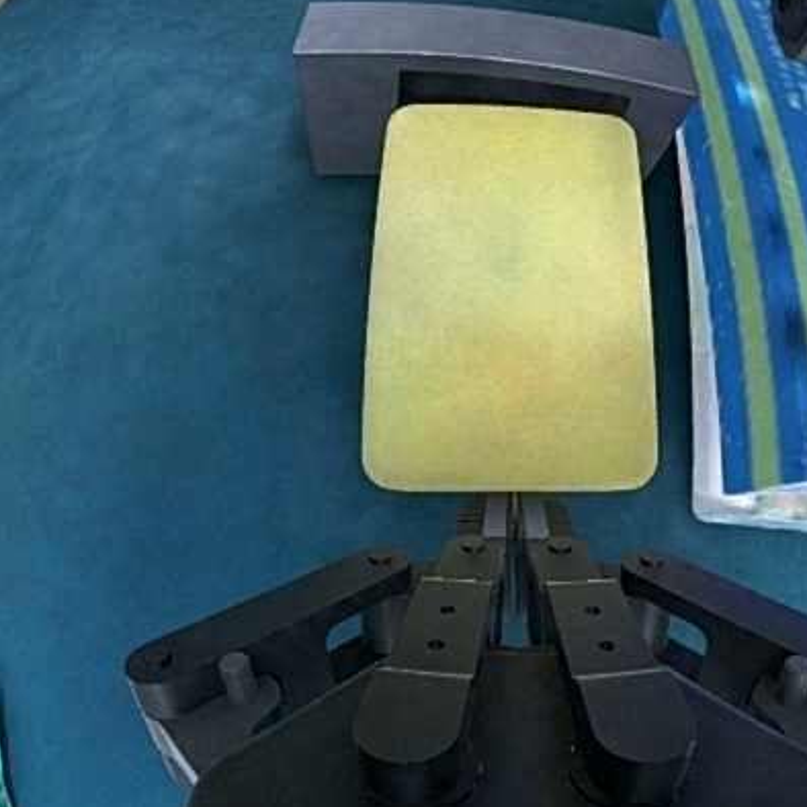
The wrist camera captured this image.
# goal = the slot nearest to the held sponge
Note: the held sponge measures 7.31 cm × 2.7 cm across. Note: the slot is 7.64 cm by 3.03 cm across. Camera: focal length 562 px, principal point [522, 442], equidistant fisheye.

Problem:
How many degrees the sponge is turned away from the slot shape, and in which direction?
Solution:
5° counterclockwise
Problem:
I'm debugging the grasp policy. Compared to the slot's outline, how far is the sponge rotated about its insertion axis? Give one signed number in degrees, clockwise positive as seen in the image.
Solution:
-5°
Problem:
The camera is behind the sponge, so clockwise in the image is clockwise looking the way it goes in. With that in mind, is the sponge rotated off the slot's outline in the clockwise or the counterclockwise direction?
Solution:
It's rotated off in the counterclockwise direction.
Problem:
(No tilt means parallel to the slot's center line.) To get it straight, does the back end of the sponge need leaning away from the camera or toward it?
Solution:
Toward the camera
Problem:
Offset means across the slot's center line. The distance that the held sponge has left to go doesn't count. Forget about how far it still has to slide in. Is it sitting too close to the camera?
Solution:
Yes
